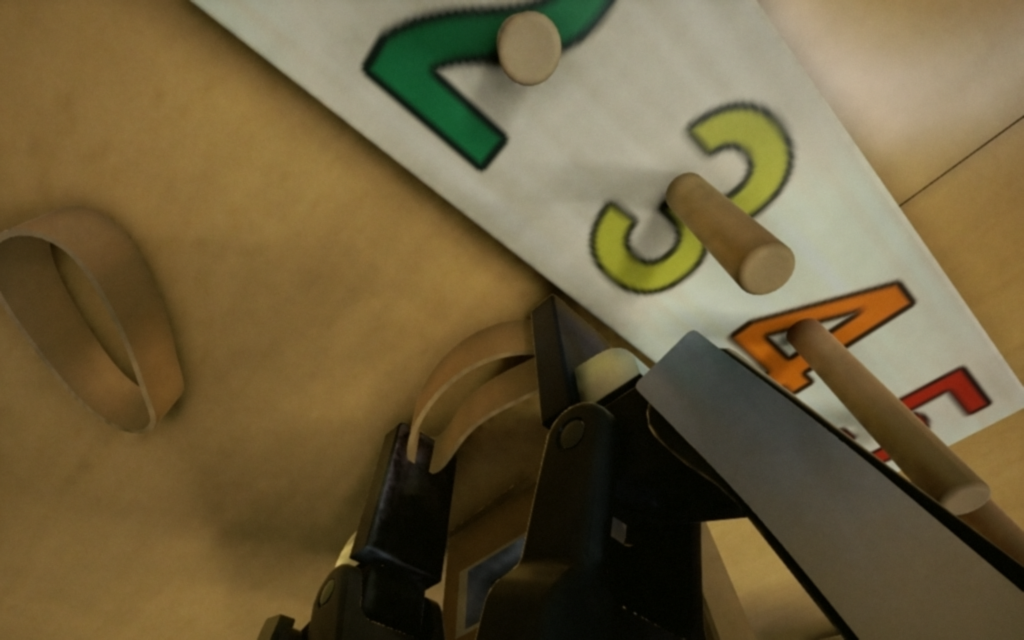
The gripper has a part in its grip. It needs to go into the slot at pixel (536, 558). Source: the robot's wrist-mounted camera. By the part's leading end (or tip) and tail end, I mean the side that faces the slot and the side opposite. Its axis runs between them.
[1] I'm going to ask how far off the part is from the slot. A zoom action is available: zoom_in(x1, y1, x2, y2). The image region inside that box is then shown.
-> zoom_in(380, 190, 830, 640)
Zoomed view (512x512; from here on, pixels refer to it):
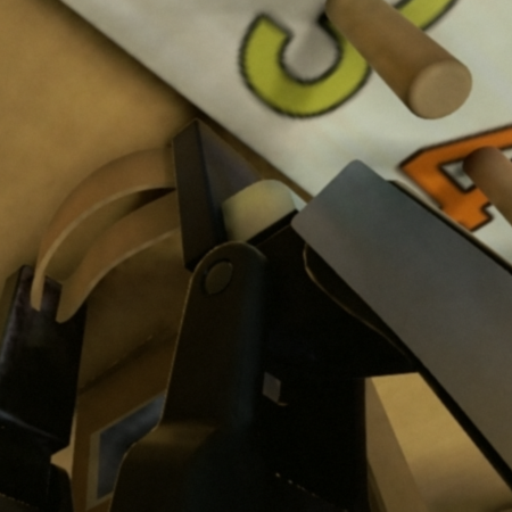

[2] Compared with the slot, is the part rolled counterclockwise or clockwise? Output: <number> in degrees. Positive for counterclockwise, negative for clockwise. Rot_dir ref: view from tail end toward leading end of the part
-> -0.4

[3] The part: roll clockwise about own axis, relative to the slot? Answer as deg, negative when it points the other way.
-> 0.4

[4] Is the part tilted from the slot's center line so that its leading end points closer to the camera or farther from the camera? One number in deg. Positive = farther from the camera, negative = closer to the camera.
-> 0.4
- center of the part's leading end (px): (134, 250)
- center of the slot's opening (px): (178, 419)
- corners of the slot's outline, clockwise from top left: (100, 433), (264, 333), (282, 402), (96, 500)
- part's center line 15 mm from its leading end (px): (85, 217)
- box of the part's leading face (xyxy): [59, 167, 224, 326]
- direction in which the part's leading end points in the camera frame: [0.71, 0.57, 0.41]
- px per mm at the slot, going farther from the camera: 2.9
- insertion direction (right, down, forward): [0.71, 0.58, 0.40]
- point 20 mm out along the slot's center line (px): (117, 388)
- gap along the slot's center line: 34.4 mm
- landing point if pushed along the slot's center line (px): (230, 315)
